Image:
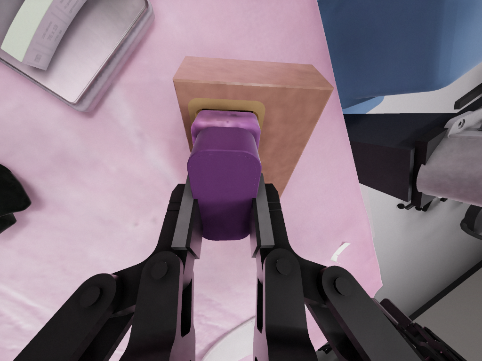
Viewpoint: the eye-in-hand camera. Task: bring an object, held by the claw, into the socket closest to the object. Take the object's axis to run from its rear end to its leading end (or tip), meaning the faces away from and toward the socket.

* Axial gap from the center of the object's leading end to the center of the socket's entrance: 8.8 mm
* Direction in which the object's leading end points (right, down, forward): [-0.05, -0.64, 0.76]
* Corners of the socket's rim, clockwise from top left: (193, 108), (259, 111), (247, 183), (206, 183)
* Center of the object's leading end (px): (227, 160)
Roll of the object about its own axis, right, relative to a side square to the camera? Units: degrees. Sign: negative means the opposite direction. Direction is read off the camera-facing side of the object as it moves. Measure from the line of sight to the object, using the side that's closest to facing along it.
-1
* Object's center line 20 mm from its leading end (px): (226, 179)
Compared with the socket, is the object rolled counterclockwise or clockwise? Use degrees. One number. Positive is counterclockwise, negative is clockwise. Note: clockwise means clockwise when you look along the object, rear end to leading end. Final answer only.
0
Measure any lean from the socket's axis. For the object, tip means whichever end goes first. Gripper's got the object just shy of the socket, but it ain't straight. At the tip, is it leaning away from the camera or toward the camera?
Away
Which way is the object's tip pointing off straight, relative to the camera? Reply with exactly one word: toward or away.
away
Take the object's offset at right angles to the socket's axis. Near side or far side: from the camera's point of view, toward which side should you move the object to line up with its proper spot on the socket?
Far side
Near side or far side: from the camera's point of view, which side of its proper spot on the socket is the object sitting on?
Near side
